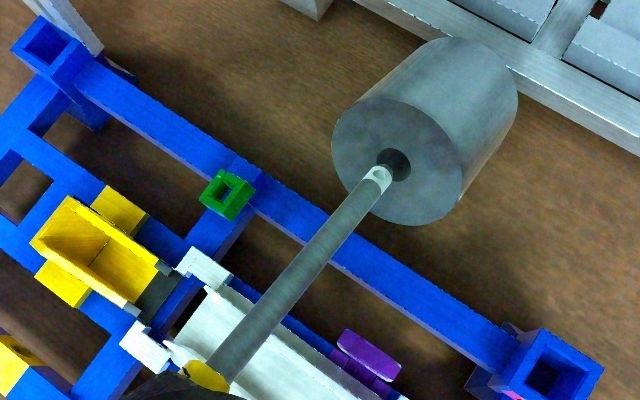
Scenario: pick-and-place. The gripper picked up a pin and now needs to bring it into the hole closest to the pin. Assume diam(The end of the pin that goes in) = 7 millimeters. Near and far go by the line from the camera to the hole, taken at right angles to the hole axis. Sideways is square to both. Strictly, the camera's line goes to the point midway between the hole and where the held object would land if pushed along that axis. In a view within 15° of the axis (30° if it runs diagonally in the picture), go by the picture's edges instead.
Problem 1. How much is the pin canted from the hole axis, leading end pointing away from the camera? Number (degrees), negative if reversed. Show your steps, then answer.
Leading end at (385, 170)
50 mm back along its center line: (298, 275)
If it were straight, that would be at (294, 268)
The difference has a component of 2.6 px further from the camera
At about 2.58 px/mm, that's 2.6 / 2.58 = 1.0 mm
Its tail end leans asin(1.0 / 50) = 1° that way, so its leading end points nearer to the camera
So: -1
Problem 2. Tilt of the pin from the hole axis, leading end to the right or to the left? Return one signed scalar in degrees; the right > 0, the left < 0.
-2
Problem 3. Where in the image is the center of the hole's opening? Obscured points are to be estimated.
(393, 165)
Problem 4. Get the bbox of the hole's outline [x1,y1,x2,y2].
[376, 148, 411, 181]
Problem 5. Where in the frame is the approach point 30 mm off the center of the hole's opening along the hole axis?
(345, 217)
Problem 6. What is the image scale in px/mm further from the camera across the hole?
2.6
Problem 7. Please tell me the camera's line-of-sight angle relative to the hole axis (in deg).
39
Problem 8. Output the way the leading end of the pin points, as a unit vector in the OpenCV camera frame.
[0.49, -0.54, 0.68]
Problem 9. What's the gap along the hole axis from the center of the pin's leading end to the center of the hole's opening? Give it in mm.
4.1 mm
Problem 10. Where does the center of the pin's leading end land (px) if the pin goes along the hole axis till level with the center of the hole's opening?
(391, 163)
